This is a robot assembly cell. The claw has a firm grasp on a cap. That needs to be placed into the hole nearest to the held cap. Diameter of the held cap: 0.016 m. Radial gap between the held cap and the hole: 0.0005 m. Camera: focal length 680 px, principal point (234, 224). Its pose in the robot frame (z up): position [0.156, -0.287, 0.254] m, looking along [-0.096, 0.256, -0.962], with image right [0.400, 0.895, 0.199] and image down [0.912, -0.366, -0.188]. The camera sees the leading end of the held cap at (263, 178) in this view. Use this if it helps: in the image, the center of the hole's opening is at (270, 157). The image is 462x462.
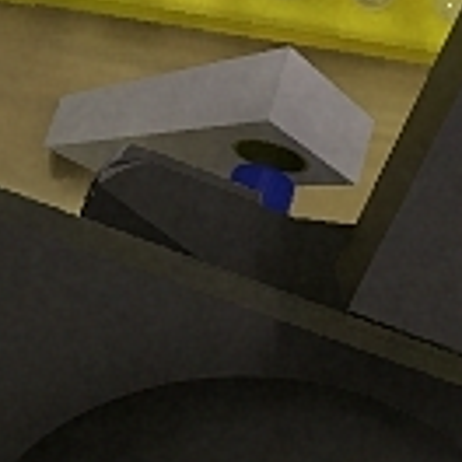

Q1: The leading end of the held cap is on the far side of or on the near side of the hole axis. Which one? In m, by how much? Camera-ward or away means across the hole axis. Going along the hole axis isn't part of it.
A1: Hard to tell from this view: probably between 0.002 m to the far side and 0.012 m to the far side. I'd look again from closer, or from another side.
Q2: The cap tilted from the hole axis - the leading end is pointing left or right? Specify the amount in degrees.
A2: 0 degrees
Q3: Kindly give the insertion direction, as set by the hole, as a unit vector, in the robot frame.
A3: [-0.76, 0.65, 0.00]
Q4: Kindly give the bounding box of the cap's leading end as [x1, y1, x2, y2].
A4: [231, 162, 296, 192]
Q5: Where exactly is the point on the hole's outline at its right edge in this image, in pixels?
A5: (305, 167)
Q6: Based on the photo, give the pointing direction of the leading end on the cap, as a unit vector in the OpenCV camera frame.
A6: [0.27, -0.92, 0.28]
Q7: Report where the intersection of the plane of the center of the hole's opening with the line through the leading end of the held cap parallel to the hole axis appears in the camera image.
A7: (268, 162)
